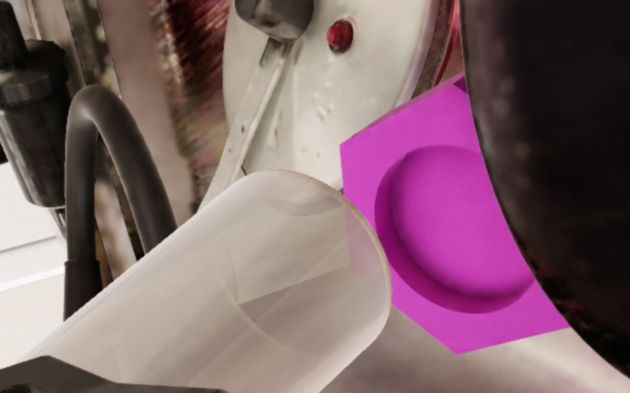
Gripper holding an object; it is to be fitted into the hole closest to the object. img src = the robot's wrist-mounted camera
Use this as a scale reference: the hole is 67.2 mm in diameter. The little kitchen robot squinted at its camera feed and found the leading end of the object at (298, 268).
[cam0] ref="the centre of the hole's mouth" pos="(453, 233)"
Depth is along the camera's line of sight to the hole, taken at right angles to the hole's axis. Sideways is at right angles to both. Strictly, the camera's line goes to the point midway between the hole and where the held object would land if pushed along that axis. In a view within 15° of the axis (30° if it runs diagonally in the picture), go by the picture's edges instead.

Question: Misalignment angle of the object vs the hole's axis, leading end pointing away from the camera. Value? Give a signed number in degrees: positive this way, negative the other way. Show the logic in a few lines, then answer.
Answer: If it were straight, the object would be seen about 47° from end-on
It's seen about 42° from end-on
Its back end leans 47 - 42 = 5° towards the camera, so its leading end points away from the camera
Answer: +5
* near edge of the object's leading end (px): (359, 208)
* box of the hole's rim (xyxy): [374, 145, 542, 313]
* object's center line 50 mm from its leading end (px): (200, 354)
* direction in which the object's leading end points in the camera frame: [0.48, -0.51, 0.71]
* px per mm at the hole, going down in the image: 2.7
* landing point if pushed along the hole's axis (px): (422, 168)
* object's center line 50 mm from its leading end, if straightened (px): (188, 356)
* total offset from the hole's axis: 26.2 mm
